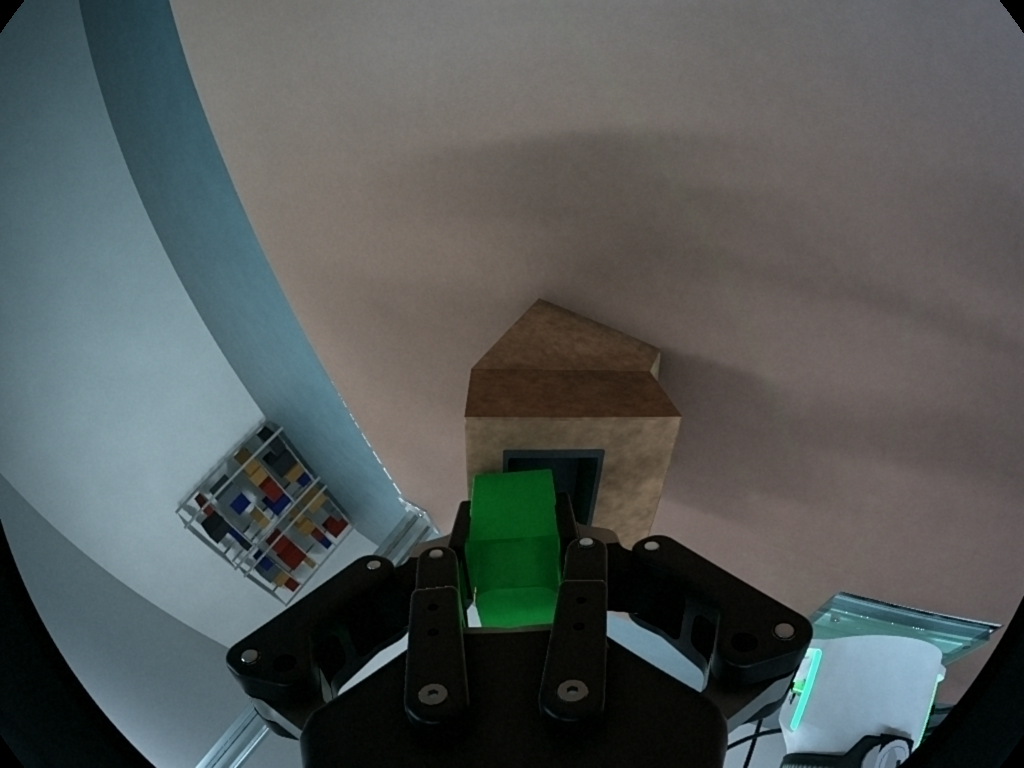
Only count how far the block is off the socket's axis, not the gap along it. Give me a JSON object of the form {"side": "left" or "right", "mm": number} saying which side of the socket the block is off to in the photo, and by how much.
{"side": "left", "mm": 13}
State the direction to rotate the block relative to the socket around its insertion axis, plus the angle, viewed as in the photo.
clockwise, 6°
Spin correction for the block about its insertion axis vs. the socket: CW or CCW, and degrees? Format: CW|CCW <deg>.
CW 6
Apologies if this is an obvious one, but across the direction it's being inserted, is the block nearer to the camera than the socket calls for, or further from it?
further
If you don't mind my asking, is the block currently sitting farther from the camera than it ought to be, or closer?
farther
